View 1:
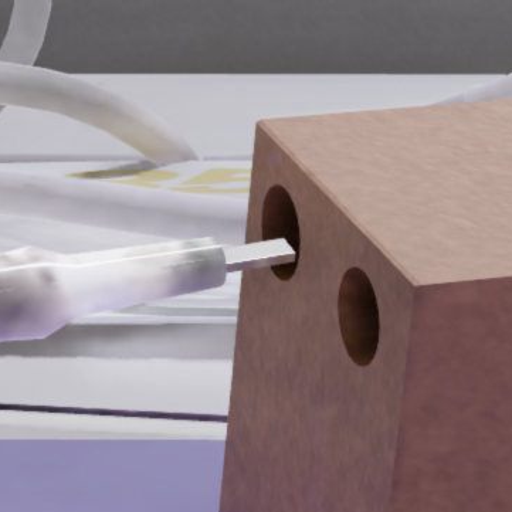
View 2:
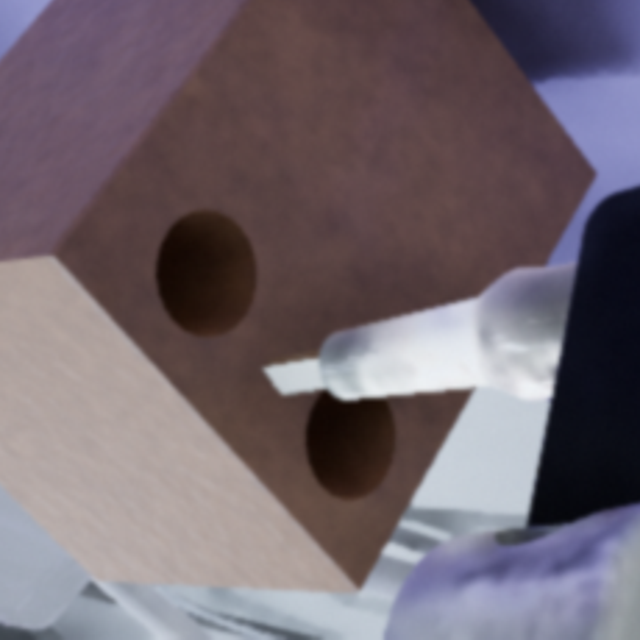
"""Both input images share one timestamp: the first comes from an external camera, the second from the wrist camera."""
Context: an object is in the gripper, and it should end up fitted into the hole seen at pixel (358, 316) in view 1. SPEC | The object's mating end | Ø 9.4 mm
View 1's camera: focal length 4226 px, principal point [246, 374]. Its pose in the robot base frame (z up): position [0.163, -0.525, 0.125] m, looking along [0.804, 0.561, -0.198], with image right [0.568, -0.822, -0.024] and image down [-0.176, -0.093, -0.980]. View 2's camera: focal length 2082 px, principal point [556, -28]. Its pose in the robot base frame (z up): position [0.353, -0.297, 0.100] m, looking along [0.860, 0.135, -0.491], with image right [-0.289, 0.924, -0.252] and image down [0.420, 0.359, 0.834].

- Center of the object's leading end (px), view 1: [289, 249]
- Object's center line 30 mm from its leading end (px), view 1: [21, 294]
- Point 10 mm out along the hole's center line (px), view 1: [268, 325]
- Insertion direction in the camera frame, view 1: [0.92, -0.10, 0.38]
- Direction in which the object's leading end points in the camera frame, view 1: [0.90, -0.16, 0.41]
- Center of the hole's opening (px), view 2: [207, 273]
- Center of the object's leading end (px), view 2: [275, 377]
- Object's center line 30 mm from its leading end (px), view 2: [544, 331]
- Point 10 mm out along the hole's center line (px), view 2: [288, 264]
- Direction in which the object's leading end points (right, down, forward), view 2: [-0.72, 0.23, 0.65]
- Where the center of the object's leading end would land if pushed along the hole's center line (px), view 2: [237, 379]
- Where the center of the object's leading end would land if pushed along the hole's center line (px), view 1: [332, 245]

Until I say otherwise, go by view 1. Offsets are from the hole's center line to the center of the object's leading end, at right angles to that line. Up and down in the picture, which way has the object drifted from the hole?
Up

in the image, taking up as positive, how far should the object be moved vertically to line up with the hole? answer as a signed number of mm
-7.5 mm

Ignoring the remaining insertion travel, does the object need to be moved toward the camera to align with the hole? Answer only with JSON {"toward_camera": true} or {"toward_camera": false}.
{"toward_camera": true}

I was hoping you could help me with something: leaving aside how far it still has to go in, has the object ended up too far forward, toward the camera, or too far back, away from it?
back

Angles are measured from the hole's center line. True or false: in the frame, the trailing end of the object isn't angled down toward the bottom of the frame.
False

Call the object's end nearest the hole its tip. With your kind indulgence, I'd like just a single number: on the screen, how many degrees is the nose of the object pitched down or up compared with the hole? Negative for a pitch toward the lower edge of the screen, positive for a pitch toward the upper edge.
+4°

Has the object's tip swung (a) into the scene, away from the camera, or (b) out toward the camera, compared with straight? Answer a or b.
a
